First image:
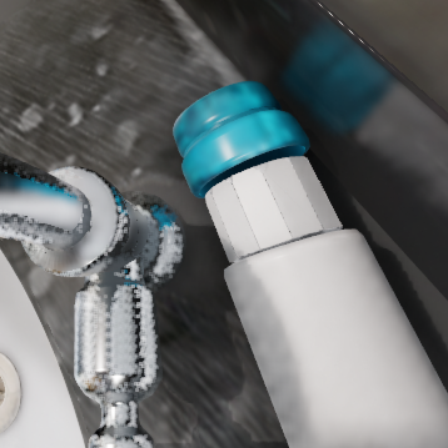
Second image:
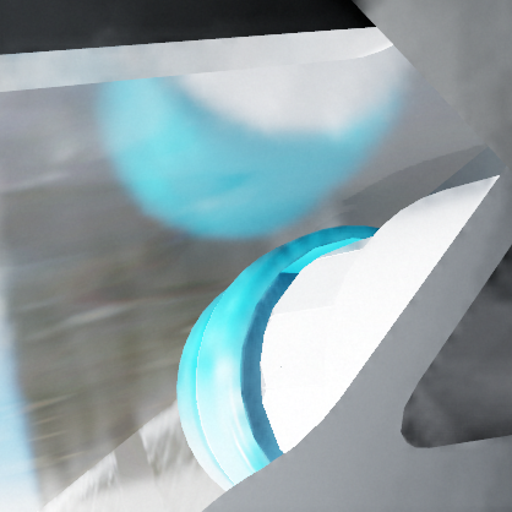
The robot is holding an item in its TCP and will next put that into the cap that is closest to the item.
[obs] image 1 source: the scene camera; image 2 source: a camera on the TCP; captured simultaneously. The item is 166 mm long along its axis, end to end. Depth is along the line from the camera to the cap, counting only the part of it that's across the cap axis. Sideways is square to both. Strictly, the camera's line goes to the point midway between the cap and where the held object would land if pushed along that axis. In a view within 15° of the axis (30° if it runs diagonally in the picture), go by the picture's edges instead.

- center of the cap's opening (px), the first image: (250, 173)
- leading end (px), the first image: (254, 179)
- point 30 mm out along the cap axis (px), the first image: (297, 261)
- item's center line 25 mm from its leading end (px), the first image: (288, 254)
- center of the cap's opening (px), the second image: (371, 372)
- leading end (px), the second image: (381, 368)
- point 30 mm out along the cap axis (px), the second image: (493, 348)
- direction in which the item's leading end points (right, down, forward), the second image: [-0.60, 0.15, 0.79]
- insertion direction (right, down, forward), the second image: [-0.59, 0.21, 0.78]
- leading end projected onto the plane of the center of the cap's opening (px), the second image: (372, 370)
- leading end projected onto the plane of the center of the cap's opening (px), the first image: (251, 173)
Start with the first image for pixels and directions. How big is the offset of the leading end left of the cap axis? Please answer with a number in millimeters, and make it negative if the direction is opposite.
-0.2
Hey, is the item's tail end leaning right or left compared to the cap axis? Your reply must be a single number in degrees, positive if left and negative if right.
3.3
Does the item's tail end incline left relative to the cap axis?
yes
